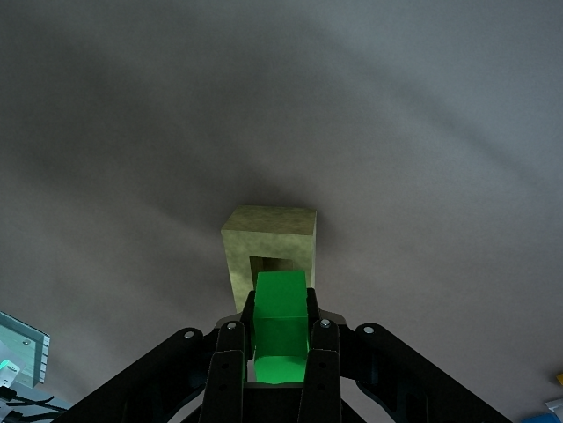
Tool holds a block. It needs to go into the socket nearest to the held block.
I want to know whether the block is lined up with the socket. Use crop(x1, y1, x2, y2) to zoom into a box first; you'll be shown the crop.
crop(180, 210, 390, 420)
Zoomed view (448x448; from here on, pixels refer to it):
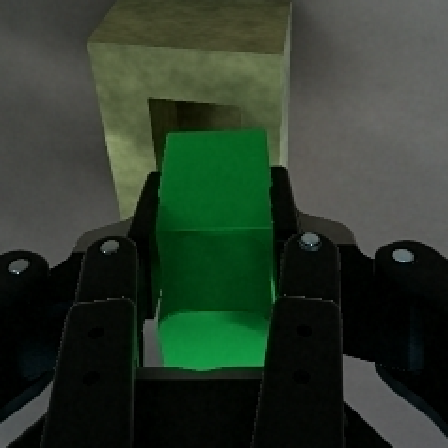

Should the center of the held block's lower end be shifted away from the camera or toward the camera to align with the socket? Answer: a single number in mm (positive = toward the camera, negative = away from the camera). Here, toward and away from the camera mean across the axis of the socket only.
-2.0

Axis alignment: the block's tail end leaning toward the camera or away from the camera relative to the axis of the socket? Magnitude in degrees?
Toward, 3°

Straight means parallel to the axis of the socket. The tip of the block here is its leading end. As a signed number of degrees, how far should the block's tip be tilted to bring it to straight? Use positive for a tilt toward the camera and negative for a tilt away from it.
+3°

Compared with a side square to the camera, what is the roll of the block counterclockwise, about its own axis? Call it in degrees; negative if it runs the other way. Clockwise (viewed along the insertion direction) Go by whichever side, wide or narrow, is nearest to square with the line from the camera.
3
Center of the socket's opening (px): (198, 170)
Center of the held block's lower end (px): (221, 200)
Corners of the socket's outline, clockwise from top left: (147, 97), (240, 106), (244, 234), (164, 223)
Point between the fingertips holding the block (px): (218, 198)
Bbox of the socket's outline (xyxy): [147, 97, 244, 234]
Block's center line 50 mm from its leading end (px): (220, 355)
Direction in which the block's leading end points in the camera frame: [0.01, -0.47, 0.88]
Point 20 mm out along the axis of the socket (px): (185, 215)
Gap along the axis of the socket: 12.0 mm
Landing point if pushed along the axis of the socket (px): (227, 174)
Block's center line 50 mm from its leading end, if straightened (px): (187, 353)
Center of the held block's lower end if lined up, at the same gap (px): (191, 196)
